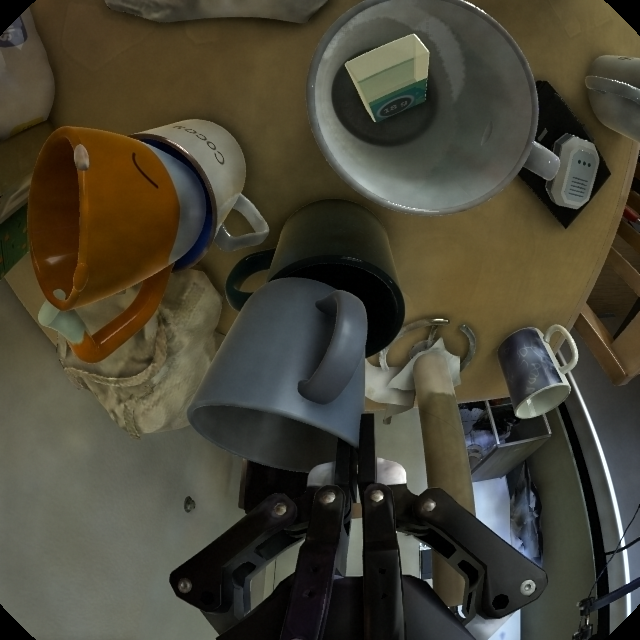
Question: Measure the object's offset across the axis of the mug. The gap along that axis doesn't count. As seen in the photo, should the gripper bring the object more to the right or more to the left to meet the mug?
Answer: It should bring it more to the right.

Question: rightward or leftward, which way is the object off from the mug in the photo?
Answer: leftward

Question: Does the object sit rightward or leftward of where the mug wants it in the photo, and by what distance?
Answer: Leftward, 18.2 mm

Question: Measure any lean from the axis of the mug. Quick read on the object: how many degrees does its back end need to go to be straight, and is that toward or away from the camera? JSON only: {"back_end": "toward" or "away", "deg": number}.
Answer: {"back_end": "toward", "deg": 2}

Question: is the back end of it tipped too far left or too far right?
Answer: left

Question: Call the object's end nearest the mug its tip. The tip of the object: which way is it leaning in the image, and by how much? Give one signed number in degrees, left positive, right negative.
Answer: -6°
